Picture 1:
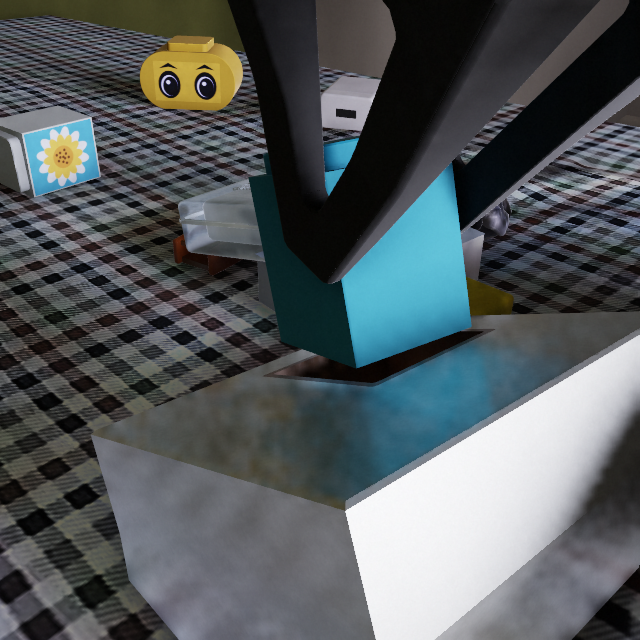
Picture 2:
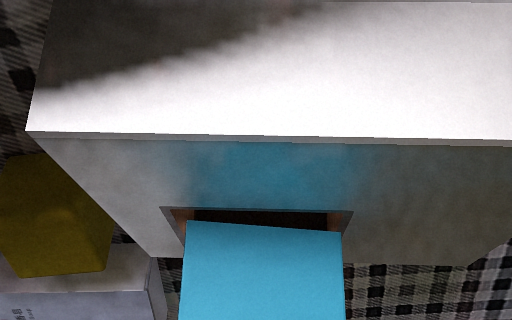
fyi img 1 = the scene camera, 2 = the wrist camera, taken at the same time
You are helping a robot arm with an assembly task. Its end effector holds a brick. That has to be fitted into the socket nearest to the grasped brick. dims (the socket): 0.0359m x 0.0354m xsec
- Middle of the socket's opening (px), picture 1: [376, 353]
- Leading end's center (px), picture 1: [373, 335]
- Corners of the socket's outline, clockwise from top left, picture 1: [270, 374], [378, 331], [487, 330], [374, 383]
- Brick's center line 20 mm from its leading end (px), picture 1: [361, 248]
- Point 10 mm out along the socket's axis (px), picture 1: [367, 310]
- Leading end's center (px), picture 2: [255, 251]
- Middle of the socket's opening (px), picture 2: [257, 233]
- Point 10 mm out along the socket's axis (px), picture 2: [255, 276]
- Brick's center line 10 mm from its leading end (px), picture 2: [254, 294]
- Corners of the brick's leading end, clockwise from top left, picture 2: [184, 219], [341, 230], [312, 276], [185, 268]
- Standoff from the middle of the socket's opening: 0.42 cm
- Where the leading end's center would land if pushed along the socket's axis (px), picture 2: [256, 233]
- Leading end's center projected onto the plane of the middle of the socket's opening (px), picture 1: [377, 352]
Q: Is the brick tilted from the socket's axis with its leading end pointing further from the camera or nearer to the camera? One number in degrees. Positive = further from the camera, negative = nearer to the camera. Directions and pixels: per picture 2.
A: 7
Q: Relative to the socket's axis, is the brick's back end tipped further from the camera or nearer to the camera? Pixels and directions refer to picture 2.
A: Nearer
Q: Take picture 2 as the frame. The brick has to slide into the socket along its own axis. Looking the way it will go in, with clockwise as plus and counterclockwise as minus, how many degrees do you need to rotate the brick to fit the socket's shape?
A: -8°
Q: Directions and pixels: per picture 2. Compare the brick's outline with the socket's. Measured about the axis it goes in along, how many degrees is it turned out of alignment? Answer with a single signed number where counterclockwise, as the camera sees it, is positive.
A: -8 degrees
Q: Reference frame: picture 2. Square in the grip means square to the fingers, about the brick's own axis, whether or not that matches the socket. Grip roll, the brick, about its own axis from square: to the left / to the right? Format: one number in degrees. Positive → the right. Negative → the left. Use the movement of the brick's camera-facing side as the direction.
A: 7
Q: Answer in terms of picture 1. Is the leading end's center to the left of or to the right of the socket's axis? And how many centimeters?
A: 0.02 cm right
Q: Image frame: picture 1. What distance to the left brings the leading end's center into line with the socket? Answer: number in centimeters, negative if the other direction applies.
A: 0.02
